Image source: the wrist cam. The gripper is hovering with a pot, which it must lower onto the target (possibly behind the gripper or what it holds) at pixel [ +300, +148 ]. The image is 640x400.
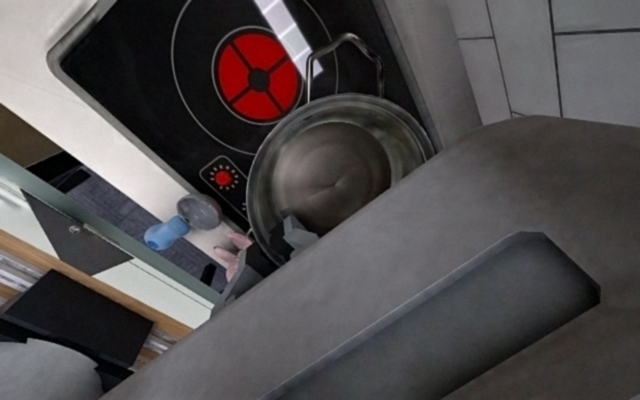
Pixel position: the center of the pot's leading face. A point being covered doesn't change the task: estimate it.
(334, 185)
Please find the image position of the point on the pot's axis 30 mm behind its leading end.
(349, 201)
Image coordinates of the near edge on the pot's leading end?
(320, 117)
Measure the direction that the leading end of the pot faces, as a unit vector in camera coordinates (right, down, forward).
[-0.20, -0.32, 0.93]
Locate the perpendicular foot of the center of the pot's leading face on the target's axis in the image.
(303, 180)
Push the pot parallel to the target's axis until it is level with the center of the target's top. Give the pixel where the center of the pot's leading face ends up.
(324, 153)
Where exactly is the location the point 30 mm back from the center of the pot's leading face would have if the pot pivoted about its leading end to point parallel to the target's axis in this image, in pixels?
(342, 212)
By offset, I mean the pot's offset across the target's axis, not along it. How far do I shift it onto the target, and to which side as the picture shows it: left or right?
17.6 mm to the left
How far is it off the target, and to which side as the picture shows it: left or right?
17.6 mm to the right
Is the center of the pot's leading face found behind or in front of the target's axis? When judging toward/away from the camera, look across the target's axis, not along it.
behind
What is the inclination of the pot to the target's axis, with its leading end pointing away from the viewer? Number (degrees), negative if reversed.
11
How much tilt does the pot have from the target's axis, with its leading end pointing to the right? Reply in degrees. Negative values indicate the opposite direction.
-8
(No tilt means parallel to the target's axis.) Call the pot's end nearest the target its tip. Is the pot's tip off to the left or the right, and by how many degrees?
The left, 8°
